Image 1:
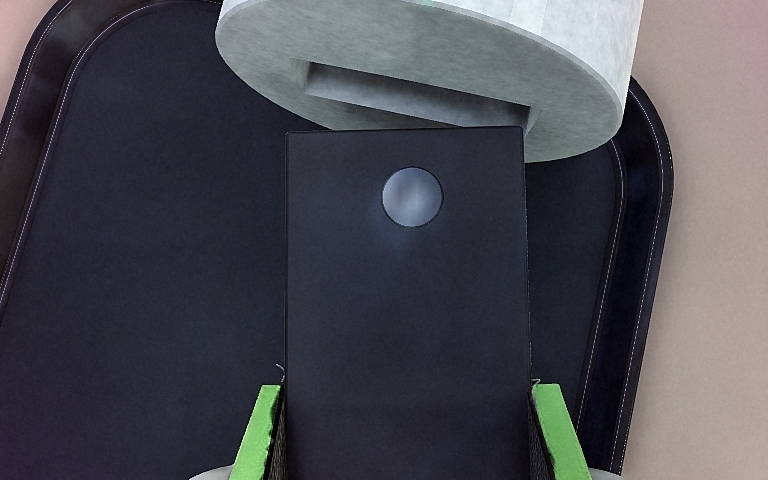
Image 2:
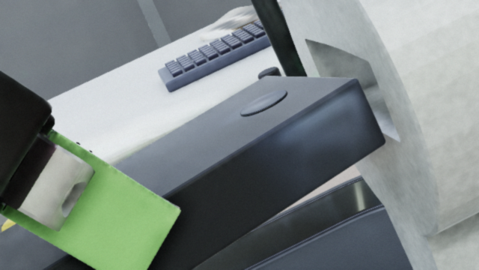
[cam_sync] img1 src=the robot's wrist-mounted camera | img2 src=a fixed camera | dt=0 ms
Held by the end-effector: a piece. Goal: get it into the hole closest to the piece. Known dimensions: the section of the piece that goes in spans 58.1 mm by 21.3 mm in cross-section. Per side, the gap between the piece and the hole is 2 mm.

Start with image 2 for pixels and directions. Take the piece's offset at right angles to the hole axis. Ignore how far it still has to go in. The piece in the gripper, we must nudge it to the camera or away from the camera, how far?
To the camera, 1 mm.

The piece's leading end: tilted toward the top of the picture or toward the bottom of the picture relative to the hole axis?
Up

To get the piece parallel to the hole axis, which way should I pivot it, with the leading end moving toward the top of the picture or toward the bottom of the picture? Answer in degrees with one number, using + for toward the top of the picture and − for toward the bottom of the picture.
-5

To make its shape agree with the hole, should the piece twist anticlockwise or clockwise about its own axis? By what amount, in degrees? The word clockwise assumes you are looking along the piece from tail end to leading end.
1° clockwise

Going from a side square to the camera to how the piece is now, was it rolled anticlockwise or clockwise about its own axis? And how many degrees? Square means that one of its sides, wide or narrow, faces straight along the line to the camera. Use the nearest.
17° clockwise

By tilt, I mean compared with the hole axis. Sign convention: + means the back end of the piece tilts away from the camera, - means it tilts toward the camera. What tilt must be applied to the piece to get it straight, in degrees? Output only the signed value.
+12
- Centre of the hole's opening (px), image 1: [413, 100]
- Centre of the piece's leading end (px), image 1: [403, 138]
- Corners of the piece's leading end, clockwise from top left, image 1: [284, 130], [524, 123], [511, 144], [299, 150]
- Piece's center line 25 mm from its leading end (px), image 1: [405, 234]
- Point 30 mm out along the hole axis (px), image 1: [388, 213]
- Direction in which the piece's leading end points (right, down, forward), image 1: [-0.02, -0.99, 0.10]
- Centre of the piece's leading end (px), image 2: [322, 105]
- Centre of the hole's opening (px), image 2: [347, 84]
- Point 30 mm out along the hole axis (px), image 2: [257, 128]
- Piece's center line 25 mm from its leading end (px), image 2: [255, 147]
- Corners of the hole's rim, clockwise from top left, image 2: [303, 36], [368, 58], [401, 143], [331, 105]
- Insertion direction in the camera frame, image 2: [0.89, -0.43, 0.11]
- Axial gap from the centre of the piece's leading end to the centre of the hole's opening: 9 mm
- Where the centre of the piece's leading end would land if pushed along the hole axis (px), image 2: [350, 92]
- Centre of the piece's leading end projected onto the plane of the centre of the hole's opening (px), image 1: [411, 103]
